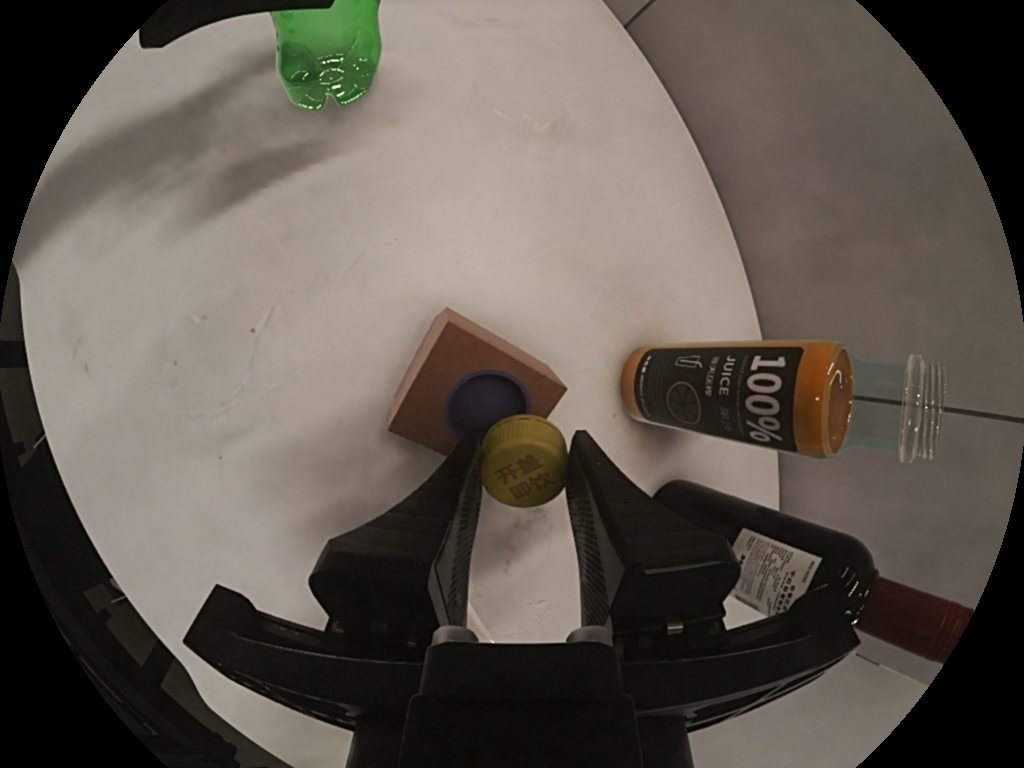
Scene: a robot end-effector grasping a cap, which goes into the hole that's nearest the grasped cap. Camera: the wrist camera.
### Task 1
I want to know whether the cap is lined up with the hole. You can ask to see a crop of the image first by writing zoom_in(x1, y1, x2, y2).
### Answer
zoom_in(390, 310, 630, 550)
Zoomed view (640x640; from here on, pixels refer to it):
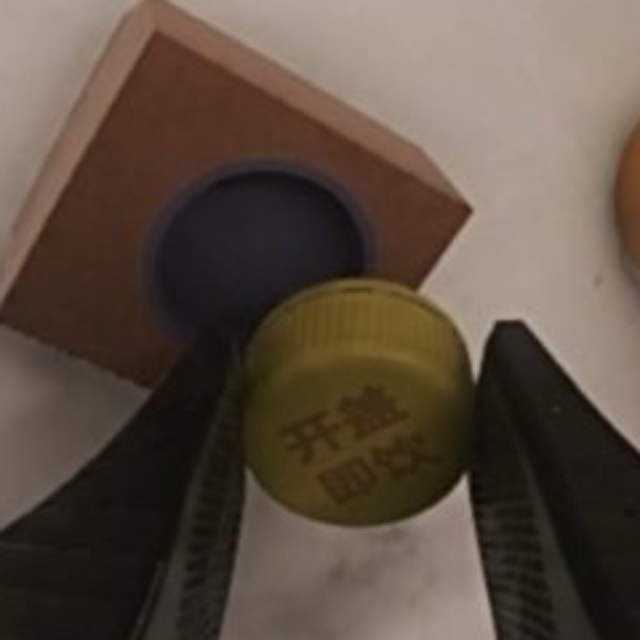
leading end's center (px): (358, 375)
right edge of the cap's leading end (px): (468, 349)
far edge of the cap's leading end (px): (385, 458)
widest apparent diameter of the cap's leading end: 225 px
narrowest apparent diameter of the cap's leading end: 183 px
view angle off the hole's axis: 28°
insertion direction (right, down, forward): [-0.20, -0.38, 0.90]
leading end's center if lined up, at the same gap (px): (280, 335)

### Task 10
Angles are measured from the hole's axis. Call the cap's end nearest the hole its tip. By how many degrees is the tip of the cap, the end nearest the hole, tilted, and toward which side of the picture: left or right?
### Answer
12° to the right

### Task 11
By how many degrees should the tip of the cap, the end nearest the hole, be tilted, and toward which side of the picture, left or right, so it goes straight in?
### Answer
12° to the left

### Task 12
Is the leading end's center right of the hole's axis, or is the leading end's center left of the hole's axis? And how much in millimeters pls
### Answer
right, 7.9 mm

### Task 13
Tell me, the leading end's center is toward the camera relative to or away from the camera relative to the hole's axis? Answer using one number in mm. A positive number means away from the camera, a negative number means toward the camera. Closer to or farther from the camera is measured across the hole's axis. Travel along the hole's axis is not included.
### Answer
10.4

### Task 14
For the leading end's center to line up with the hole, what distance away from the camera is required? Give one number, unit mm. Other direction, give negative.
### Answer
-10.4
